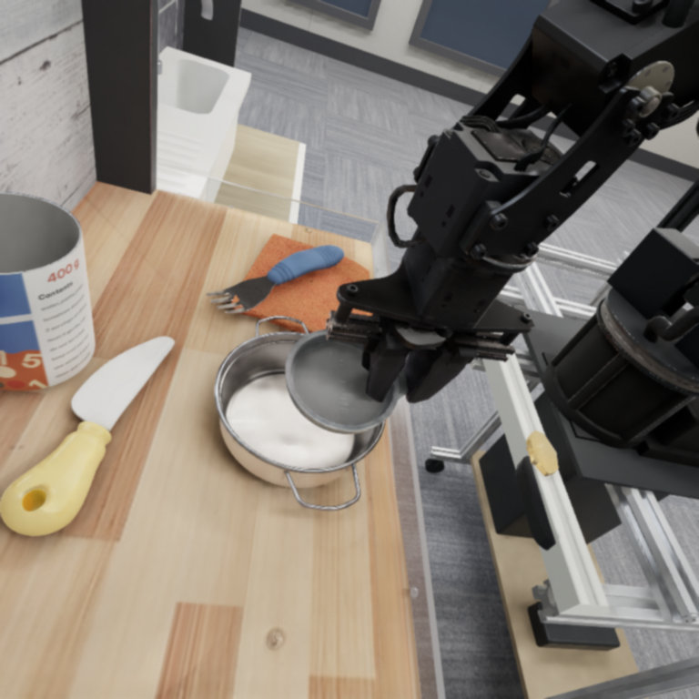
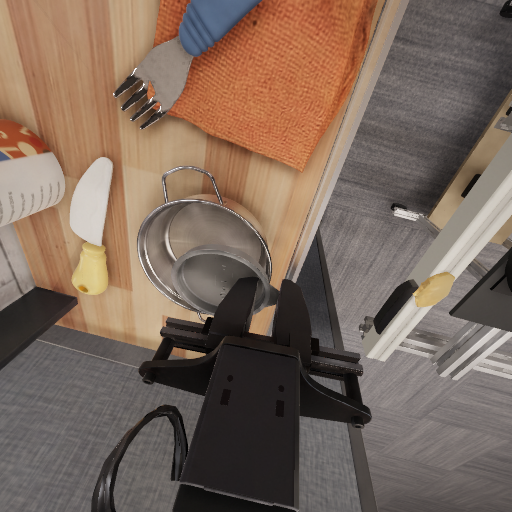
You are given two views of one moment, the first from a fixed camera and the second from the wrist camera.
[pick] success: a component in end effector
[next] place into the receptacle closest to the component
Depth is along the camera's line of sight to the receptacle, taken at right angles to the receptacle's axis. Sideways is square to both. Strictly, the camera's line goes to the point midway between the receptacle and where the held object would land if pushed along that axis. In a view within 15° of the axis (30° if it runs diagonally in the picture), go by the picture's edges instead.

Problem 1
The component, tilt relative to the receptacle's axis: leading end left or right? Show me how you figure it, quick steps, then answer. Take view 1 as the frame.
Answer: Leading end at (339, 384)
10 mm back along its center line: (345, 374)
If it were straight, that would be at (345, 372)
The difference has a component of 0.9 px right
At about 1.86 px/mm, that's 0.9 / 1.86 = 0.5 mm
Its tail end leans asin(0.5 / 10) = 3° that way, so its leading end points left
Final answer: Left

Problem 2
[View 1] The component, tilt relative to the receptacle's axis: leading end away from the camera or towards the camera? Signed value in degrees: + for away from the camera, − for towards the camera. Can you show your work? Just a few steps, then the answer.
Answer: Leading end at (339, 384)
10 mm back along its center line: (345, 374)
If it were straight, that would be at (345, 372)
The difference has a component of 1.8 px towards the camera
At about 1.34 px/mm, that's 1.8 / 1.34 = 1.3 mm
Its tail end leans asin(1.3 / 10) = 7° that way, so its leading end points away from the camera
Final answer: +7

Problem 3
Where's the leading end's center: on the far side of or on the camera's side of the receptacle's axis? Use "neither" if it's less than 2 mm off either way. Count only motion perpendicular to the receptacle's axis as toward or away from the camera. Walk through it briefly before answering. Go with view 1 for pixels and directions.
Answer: View 1: leading end at (339, 384), receptacle at (304, 393)
View 2: leading end at (223, 279), receptacle at (203, 265)
Let g be the gap along the axis, d the offset away from view 1's camera, and s the offset to the right in view 1
s ≈ 16.3 mm
In view 1 it looks 11.4 mm out along the axis: 0.64 g + 0.76 d - 0.04 s = 11.4
In view 2 it looks 1.7 mm out along the axis: 0.64 g - 0.77 d - 0.02 s = 1.7
Solving: g = 11.0 mm, d = 6.6 mm
Final answer: Far side
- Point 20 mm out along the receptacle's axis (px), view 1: (313, 370)
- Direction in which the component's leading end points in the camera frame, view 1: [-0.30, 0.56, 0.77]
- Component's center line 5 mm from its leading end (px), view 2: (221, 285)
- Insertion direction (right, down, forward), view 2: [0.13, -0.52, 0.84]
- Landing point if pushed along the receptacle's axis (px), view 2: (227, 270)
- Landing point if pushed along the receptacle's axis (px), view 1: (334, 396)
